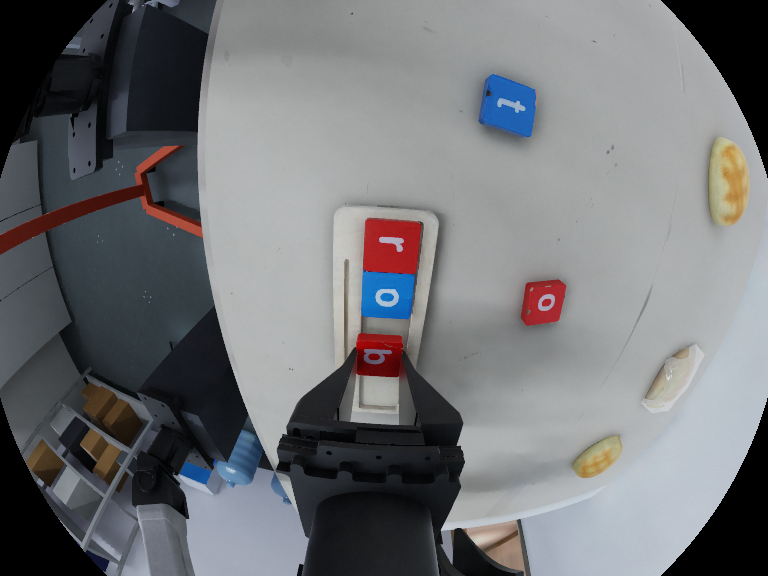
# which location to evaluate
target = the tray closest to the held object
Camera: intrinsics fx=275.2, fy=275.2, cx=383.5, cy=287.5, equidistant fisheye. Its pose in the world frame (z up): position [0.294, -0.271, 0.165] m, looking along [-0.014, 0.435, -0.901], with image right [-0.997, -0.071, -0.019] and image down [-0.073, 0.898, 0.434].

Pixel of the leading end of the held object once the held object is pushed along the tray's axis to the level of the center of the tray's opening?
(379, 350)
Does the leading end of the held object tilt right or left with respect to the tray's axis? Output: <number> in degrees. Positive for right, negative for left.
0
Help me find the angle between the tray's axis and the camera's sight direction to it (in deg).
42°
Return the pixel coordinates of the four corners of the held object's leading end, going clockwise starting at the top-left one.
(357, 332), (403, 335), (398, 369), (357, 367)
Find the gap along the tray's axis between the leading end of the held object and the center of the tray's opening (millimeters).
2.1 mm
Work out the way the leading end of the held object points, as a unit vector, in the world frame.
[0.00, 0.01, -1.00]
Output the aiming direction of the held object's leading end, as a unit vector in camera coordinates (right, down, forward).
[0.01, -0.43, 0.91]
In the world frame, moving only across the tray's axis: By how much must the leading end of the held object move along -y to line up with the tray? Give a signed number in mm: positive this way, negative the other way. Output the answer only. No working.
-16.9
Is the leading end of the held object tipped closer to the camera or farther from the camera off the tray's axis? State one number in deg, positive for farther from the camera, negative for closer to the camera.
+1
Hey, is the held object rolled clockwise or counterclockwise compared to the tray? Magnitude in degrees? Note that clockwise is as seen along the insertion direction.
Counterclockwise, 1°
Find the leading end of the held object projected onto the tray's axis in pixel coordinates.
(381, 369)
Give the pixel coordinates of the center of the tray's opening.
(381, 367)
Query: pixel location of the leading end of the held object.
(379, 352)
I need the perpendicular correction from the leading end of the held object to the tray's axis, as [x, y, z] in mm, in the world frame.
[-3.0, 16.9, 0.0]
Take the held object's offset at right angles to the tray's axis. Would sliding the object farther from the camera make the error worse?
No
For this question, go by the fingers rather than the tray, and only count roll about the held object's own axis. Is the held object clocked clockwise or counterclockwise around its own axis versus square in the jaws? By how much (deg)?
Counterclockwise, 1°
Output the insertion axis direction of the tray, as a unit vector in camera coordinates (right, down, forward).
[0.02, -0.43, 0.90]
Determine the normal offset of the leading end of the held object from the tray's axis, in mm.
17.2 mm
